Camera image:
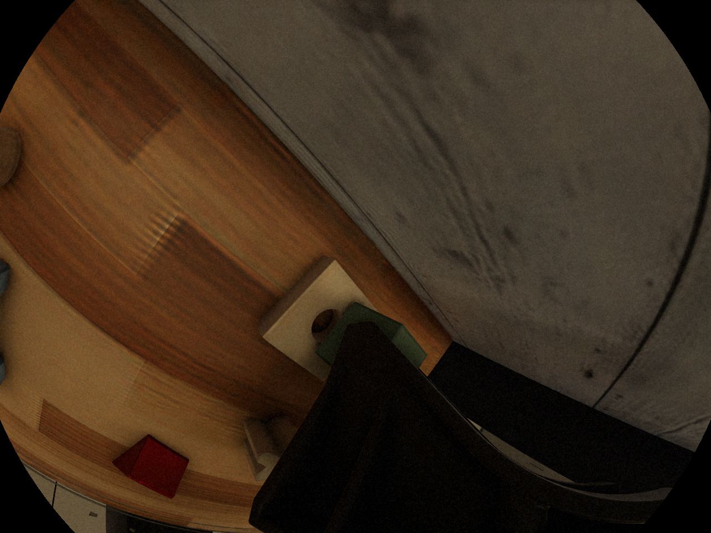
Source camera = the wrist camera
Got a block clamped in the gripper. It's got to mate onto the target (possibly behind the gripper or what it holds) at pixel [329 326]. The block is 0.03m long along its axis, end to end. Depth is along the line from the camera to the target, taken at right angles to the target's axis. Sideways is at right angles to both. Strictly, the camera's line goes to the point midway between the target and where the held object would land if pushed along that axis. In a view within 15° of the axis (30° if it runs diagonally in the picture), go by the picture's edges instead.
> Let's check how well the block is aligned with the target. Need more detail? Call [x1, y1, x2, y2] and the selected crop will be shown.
[170, 210, 420, 460]
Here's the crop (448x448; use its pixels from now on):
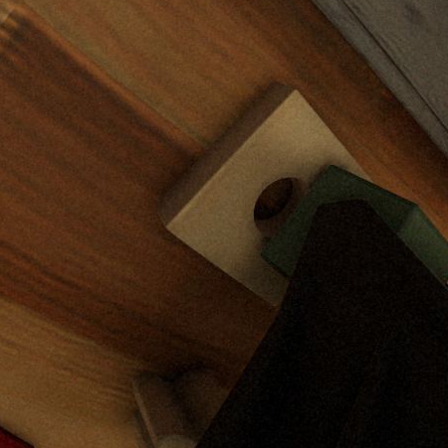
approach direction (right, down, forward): [-0.54, -0.21, 0.82]
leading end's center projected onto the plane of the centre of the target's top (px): [320, 231]

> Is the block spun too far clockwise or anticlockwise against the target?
anticlockwise

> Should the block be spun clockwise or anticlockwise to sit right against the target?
clockwise

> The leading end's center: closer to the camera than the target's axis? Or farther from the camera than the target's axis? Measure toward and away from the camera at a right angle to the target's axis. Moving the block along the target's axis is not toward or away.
farther

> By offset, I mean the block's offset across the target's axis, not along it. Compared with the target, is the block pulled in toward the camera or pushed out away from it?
Pushed out

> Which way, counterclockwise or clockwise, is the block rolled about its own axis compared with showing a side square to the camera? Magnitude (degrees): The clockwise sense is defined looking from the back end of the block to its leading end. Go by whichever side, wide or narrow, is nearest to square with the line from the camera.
clockwise, 5 deg

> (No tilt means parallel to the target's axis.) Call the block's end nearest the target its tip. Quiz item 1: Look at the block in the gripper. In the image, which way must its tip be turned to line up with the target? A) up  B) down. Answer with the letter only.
A

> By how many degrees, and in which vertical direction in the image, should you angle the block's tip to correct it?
4° up

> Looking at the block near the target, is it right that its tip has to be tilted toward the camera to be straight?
No

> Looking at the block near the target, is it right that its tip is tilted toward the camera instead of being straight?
Yes
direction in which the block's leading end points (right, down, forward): [-0.61, -0.20, 0.76]
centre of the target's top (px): [285, 209]
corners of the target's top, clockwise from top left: [296, 88], [382, 190], [278, 308], [165, 228]
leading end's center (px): [325, 235]
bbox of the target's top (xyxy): [165, 88, 382, 308]
